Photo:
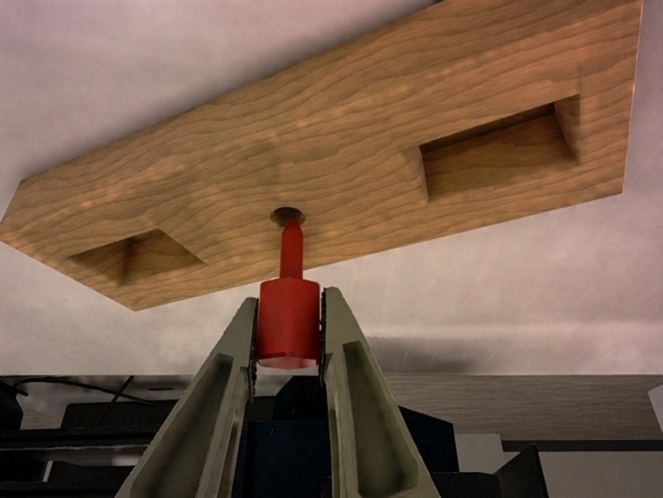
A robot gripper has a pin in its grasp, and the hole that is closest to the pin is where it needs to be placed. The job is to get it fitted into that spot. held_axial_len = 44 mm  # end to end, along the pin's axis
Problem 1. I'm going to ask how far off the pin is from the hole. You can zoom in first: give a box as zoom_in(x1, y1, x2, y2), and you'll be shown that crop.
zoom_in(200, 180, 350, 330)
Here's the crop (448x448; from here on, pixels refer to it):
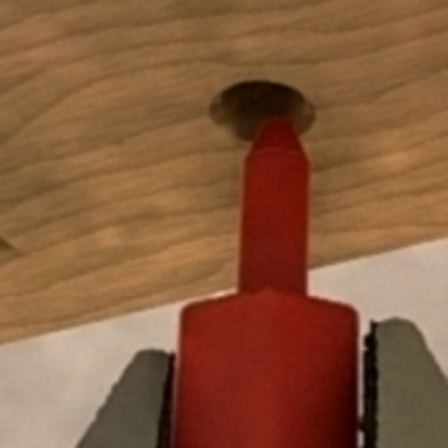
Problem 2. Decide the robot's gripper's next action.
Tilt the pin's back end 7° toward the viewer, pivoting on its leading end. Move the pin 1.7 mm to the left. Then slide it straight in.
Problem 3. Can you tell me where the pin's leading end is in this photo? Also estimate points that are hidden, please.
(278, 123)
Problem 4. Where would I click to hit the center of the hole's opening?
(262, 113)
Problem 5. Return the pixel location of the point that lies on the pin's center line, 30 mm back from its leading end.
(268, 398)
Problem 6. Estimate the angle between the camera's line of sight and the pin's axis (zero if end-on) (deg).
61°
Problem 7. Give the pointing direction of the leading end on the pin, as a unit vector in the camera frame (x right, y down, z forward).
[-0.01, -0.90, 0.44]
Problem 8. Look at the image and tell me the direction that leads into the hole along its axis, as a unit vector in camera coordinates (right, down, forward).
[0.00, -0.84, 0.55]
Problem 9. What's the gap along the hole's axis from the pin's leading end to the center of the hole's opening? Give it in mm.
1.2 mm
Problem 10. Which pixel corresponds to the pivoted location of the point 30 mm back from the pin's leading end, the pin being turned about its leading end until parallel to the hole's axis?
(263, 383)
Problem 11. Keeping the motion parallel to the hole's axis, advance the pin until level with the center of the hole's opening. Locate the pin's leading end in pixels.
(278, 114)
